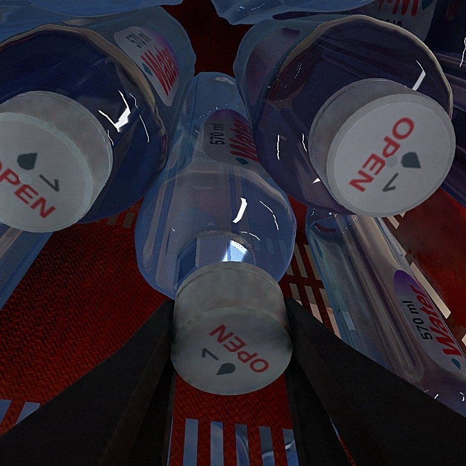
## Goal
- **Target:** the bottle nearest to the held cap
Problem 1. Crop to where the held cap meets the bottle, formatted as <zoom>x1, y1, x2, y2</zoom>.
<zoom>110, 240, 300, 430</zoom>
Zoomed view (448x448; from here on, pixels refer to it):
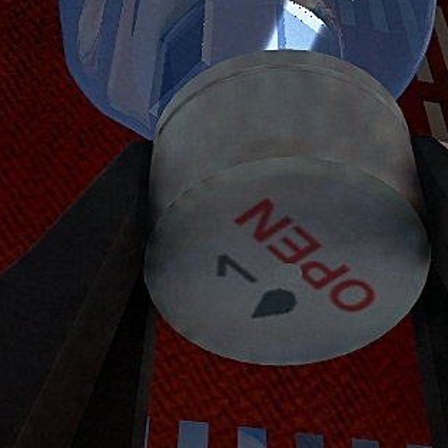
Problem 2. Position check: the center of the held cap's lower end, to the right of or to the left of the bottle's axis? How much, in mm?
Right, 3.8 mm
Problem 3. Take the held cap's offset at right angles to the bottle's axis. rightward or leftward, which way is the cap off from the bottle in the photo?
rightward
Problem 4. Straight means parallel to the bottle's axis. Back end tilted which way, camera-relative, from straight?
Toward the camera.
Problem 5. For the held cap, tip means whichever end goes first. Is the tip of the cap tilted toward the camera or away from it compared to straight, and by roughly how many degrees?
Away from the camera, 2°
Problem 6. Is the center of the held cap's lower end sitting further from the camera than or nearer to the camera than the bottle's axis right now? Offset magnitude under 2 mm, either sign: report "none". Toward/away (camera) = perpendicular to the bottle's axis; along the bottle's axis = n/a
none
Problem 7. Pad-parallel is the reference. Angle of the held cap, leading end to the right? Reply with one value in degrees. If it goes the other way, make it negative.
-1
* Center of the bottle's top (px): (250, 136)
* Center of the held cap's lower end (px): (281, 155)
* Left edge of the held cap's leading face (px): (151, 159)
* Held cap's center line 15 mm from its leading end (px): (286, 242)
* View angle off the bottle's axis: 41°
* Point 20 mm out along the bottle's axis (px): (251, 257)
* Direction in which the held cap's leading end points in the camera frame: [-0.05, -0.48, 0.87]
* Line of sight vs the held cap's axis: 39°
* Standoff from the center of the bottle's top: 3.3 mm
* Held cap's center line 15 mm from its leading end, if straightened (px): (285, 246)
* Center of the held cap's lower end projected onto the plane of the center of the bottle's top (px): (280, 137)
